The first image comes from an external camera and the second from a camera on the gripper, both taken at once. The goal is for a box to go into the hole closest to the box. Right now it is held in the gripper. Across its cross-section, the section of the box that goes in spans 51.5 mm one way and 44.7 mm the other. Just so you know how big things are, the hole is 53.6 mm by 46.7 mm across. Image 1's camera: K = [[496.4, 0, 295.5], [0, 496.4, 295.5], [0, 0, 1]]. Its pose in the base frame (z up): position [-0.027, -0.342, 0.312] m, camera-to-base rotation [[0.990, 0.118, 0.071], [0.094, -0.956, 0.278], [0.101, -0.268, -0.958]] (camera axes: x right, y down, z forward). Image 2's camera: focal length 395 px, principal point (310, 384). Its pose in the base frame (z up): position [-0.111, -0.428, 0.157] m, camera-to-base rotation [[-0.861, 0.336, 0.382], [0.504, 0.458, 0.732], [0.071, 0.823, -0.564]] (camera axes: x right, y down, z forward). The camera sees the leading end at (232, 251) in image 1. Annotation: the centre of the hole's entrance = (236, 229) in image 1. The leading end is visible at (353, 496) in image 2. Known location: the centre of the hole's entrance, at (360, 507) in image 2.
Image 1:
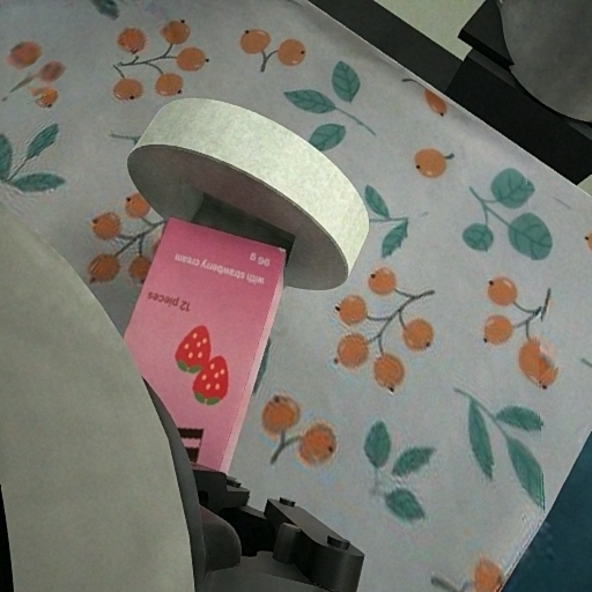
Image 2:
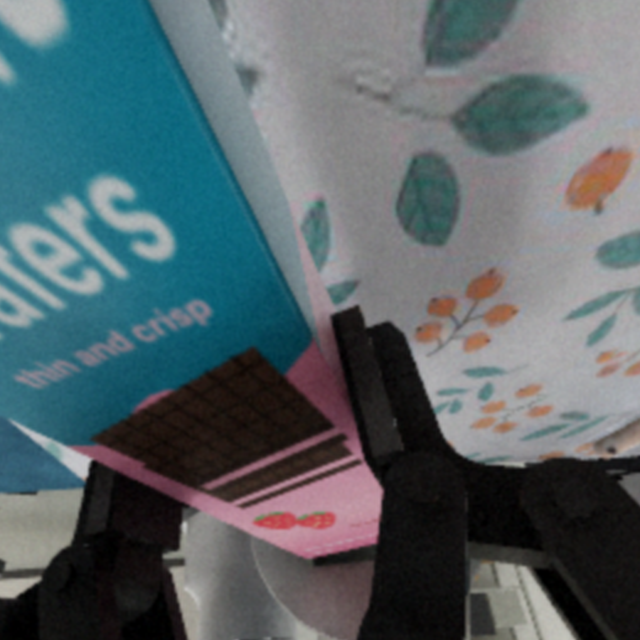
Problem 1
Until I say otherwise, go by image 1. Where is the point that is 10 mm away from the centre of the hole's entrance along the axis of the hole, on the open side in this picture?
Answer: (226, 248)
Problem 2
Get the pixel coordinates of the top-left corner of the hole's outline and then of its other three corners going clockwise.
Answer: (178, 179), (295, 235), (285, 271), (188, 224)
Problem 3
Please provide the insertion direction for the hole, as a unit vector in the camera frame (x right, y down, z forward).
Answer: [0.42, -0.86, 0.29]
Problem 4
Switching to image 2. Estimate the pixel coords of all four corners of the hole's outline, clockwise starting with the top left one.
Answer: (302, 468), (408, 454), (430, 555), (307, 567)
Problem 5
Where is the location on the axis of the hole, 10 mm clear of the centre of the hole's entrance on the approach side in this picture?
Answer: (359, 501)
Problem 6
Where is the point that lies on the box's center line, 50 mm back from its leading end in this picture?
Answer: (318, 456)
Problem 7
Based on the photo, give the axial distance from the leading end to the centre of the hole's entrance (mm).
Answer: 9.3 mm
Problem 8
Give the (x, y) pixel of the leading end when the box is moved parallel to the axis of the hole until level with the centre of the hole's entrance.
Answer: (355, 502)
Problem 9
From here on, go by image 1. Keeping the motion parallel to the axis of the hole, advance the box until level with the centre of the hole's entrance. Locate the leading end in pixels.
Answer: (241, 234)
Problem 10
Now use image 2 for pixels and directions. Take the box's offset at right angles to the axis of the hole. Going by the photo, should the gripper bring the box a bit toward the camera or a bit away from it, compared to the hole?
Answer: A bit toward the camera, 3.3 mm.
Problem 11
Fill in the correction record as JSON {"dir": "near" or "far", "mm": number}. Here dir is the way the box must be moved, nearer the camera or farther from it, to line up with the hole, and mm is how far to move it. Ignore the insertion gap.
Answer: {"dir": "near", "mm": 3.3}
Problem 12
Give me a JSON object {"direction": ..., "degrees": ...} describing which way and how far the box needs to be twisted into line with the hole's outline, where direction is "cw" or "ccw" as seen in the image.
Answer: {"direction": "cw", "degrees": 5}
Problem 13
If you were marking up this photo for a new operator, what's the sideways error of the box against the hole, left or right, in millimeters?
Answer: Left, 1.8 mm
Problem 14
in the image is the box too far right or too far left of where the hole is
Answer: too far left
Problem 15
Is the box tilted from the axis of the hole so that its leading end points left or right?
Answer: Right
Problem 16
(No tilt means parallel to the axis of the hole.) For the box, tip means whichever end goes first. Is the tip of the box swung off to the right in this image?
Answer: Yes.
